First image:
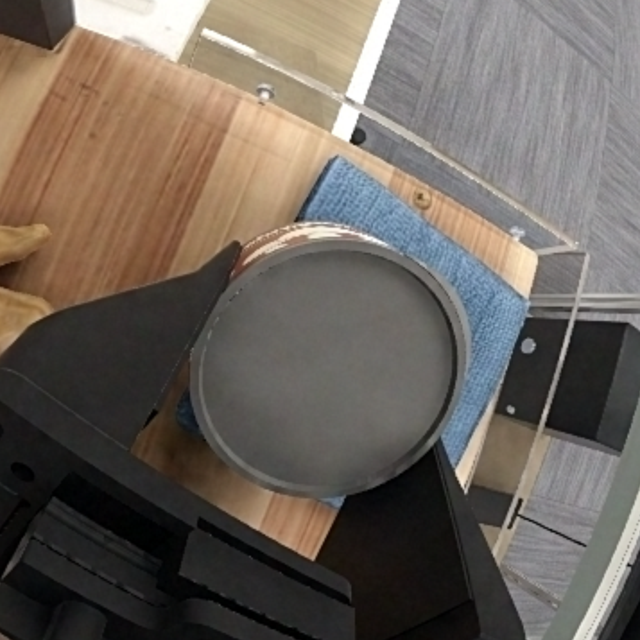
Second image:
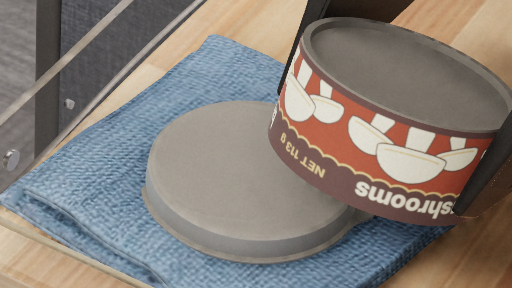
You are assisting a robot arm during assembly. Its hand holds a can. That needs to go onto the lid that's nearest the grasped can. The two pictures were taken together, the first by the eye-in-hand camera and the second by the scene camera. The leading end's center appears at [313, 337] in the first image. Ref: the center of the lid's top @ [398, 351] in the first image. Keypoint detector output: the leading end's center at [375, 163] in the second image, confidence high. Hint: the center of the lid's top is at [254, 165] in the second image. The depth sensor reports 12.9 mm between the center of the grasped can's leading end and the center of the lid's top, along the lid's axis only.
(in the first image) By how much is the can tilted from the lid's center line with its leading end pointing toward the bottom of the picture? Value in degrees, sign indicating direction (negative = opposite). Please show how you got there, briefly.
Leading end at [313, 337]
30 mm back along its center line: [333, 382]
If it were straight, that would be at [360, 346]
The difference has a component of 40.0 px toward the bottom of the picture
At about 4.44 px/mm, that's 40.0 / 4.44 = 9.0 mm
Its tail end leans asin(9.0 / 30) = 17° that way, so its leading end points toward the top of the picture
Final answer: -17
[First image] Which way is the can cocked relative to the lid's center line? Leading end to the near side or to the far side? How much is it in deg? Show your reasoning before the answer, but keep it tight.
Leading end at [313, 337]
30 mm back along its center line: [333, 382]
If it were straight, that would be at [360, 346]
The difference has a component of 17.1 px to the near side
At about 3.99 px/mm, that's 17.1 / 3.99 = 4.3 mm
Its tail end leans asin(4.3 / 30) = 8° that way, so its leading end points to the far side
Final answer: 8 deg to the far side
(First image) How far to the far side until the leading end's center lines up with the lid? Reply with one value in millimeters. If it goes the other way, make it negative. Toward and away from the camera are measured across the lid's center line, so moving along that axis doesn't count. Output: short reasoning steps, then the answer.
The first image: leading end at [313, 337], lid at [398, 351]
The second image: leading end at [375, 163], lid at [254, 165]
Let g be the gap along the axis, d the offset away from the first image's camera, and s the offset downward in the first image
s ≈ 0.5 mm
In the first image it looks -23.9 mm out along the axis: 0.51 g + 0.86 d = -23.9
In the second image it looks 4.5 mm out along the axis: 0.75 g + 0.16 d + 0.64 s = 4.5
Solving: g = 13.2 mm, d = -35.6 mm
Final answer: 35.6
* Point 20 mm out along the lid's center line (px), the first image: [432, 357]
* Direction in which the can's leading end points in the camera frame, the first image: [-0.06, -0.31, 0.95]
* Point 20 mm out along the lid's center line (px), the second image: [260, 113]
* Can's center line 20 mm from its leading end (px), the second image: [399, 103]
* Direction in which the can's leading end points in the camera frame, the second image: [-0.31, 0.86, 0.41]
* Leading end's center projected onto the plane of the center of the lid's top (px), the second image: [369, 197]
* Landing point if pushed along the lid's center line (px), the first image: [298, 334]
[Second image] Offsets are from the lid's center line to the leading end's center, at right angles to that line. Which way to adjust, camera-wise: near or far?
Far.
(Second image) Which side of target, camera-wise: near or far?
Near.
